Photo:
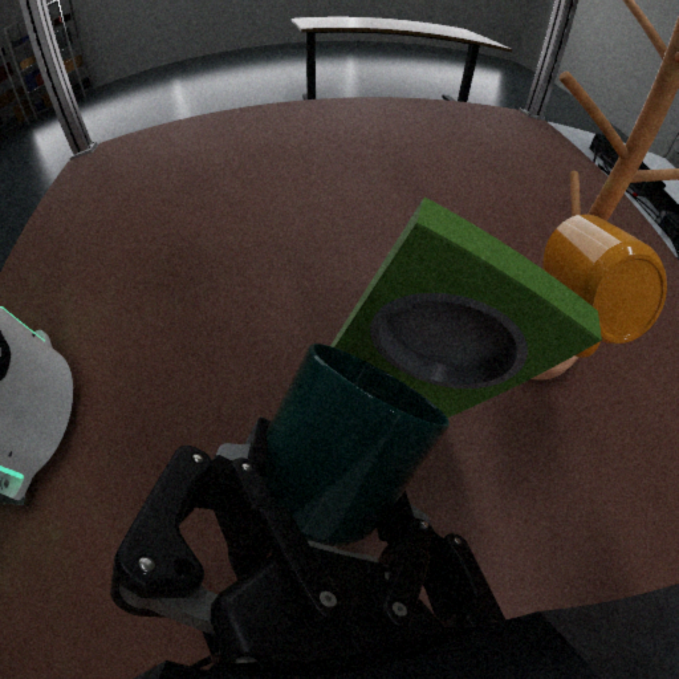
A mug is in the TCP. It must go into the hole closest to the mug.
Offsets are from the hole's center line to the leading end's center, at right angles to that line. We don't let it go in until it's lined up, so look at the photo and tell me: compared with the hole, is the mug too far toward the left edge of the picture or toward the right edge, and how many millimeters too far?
Toward the left edge, 27 mm

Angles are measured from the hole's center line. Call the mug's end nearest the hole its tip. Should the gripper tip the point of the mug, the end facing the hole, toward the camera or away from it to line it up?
Away from it

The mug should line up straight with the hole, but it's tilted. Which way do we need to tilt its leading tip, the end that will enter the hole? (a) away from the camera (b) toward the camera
a

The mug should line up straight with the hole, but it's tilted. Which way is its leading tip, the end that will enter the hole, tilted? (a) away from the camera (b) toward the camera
b

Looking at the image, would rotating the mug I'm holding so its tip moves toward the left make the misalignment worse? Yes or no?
No

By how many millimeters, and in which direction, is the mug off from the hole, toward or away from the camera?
18 mm toward the camera

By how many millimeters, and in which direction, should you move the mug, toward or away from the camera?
18 mm away from the camera

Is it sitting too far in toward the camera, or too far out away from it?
Too far in toward the camera
